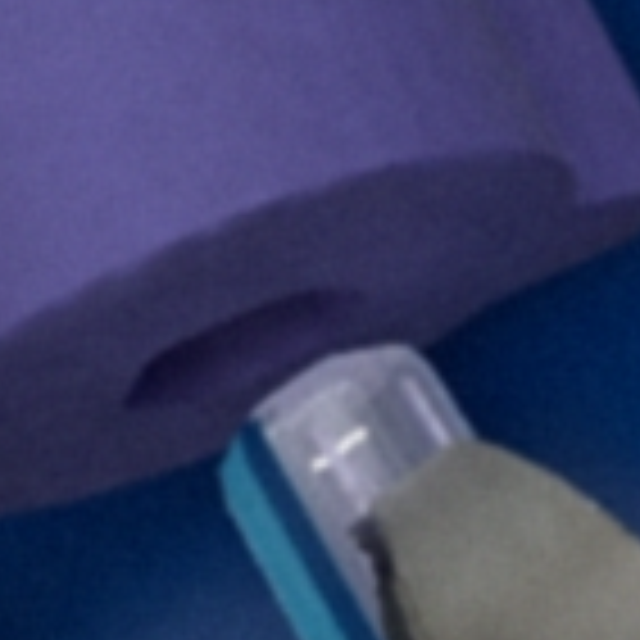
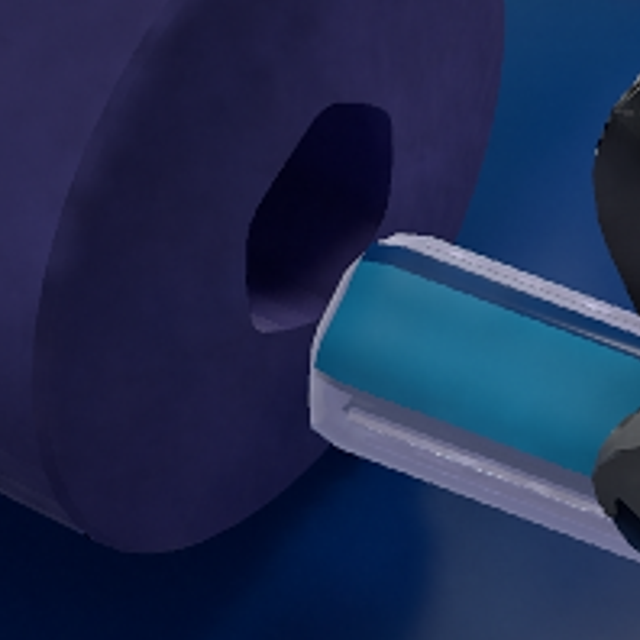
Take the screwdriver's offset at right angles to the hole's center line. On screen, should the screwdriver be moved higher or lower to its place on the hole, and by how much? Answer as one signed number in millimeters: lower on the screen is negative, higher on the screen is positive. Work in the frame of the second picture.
+9 mm
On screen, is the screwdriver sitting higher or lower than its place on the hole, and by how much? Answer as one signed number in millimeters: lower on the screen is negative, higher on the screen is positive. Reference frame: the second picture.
-9 mm
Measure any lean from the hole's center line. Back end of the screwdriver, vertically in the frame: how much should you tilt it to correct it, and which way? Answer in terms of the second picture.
4°, down
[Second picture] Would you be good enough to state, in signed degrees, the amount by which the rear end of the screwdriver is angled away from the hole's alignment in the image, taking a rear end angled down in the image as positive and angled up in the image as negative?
-4°
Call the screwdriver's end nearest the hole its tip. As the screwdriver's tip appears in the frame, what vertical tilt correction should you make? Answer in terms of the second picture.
Tip tilted up
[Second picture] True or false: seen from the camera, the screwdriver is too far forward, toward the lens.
False
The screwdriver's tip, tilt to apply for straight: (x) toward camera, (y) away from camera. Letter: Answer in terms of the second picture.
y
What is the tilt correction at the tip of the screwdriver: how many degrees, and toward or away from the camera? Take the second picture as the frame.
8° away from the camera
